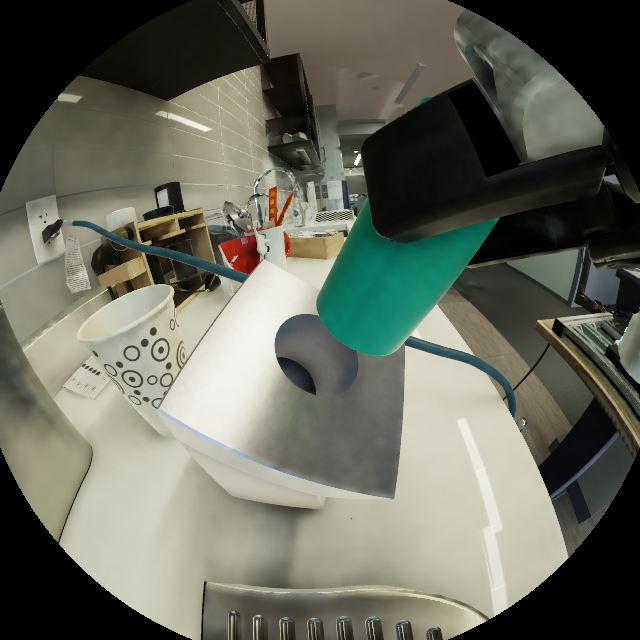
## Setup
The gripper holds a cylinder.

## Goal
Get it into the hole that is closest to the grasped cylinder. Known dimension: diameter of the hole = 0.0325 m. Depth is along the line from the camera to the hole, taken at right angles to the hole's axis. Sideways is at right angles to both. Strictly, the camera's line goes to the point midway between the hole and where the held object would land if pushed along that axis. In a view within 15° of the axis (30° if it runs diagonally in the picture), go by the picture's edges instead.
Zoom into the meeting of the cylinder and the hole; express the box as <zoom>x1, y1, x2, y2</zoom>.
<zoom>240, 160, 510, 430</zoom>
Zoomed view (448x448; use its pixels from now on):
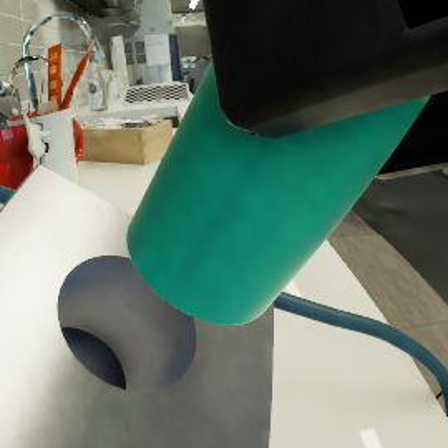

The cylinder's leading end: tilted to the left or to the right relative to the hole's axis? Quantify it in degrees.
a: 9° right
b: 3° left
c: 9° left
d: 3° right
a

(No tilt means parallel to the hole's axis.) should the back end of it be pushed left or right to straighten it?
right

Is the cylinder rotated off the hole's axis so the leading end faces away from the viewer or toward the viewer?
toward

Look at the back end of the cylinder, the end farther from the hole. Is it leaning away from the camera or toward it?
Away

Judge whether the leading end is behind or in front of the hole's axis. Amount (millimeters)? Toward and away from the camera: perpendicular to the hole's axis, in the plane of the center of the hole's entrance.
5 mm behind

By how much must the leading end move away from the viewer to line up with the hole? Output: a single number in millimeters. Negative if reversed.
-5
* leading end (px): (200, 262)
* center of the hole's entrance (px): (131, 318)
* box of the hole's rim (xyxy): [57, 255, 196, 392]
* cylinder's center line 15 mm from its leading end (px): (240, 199)
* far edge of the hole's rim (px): (169, 281)
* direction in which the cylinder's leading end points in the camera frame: [-0.36, 0.69, 0.63]
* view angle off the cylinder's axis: 57°
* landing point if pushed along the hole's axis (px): (151, 311)
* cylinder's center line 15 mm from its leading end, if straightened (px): (250, 209)
